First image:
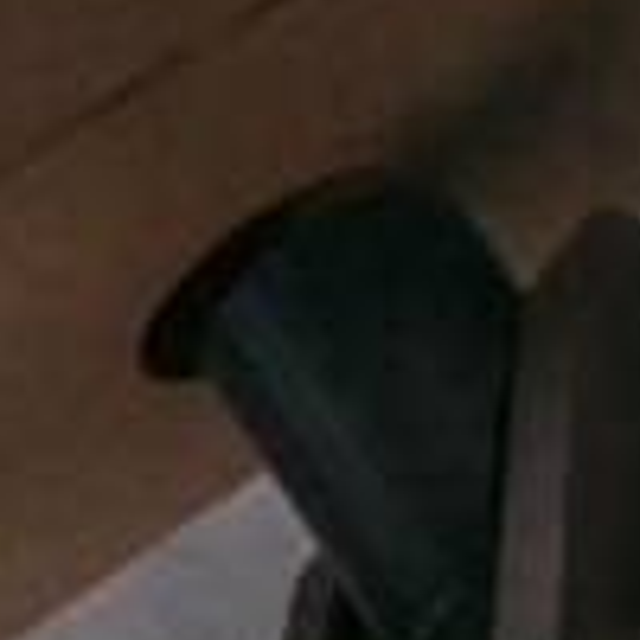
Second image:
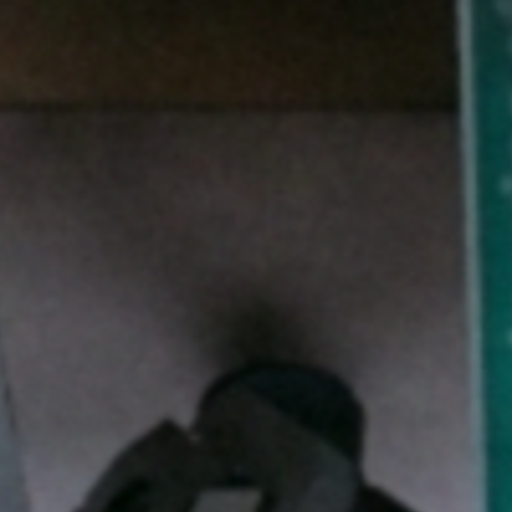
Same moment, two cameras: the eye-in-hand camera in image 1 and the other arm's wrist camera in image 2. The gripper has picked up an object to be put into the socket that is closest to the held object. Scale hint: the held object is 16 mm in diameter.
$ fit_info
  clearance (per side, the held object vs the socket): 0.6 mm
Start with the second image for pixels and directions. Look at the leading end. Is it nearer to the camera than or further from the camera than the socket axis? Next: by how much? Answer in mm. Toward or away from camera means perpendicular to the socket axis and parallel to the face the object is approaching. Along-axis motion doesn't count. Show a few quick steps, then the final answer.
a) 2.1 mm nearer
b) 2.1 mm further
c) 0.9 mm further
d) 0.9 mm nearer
The second image: leading end at (290, 413), socket at (278, 413)
The first image: leading end at (331, 286), socket at (280, 274)
Let g be the gap along the axis, d the offset away from the second image's camera, and s the offset to the right in the second image
s ≈ 1.3 mm
In the second image it looks 0.1 mm out along the axis: 0.8 g + 0.61 d = 0.1
In the first image it looks 1.9 mm across the axis (right is positive): -0.99 d - 0.11 s = 1.9
Solving: g = 1.7 mm, d = -2.1 mm
=> a

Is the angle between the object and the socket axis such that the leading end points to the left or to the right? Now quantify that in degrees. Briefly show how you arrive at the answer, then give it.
Leading end at (290, 413)
10 mm back along its center line: (281, 493)
If it were straight, that would be at (291, 492)
The difference has a component of 10.1 px to the left
At about 9.97 px/mm, that's 10.1 / 9.97 = 1.0 mm
Its rear end leans asin(1.0 / 10) = 6° that way, so its leading end points to the right
=> Right, 6°

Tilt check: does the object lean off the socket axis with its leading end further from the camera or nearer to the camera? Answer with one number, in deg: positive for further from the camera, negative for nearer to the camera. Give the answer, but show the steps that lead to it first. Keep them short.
If it were straight, the object would be seen about 53° from end-on
It's seen about 54° from end-on
Its rear end leans 54 - 53 = 1° further from the camera, so its leading end points nearer to the camera
=> -1

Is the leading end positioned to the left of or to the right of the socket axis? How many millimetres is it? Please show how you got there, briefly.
Leading end at (290, 413), socket at (278, 413)
Gap along the axis ≈ 1.6 mm
Pushed straight in, it lands at (290, 401)
Its miss has a component of 12.3 px to the right
Scale that way ≈ 9.54 px/mm
Offset = 12.3 / 9.54 = 1.3 mm
=> Right, 1.3 mm

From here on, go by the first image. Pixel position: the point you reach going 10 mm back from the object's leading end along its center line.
(435, 436)

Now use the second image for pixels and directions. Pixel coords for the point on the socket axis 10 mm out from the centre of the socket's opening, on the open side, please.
(278, 491)

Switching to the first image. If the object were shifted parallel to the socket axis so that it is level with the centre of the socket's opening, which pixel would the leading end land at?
(314, 262)

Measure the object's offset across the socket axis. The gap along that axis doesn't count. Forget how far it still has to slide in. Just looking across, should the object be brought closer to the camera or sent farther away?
closer

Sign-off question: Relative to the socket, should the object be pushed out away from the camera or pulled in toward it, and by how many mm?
In toward the camera, 1.5 mm
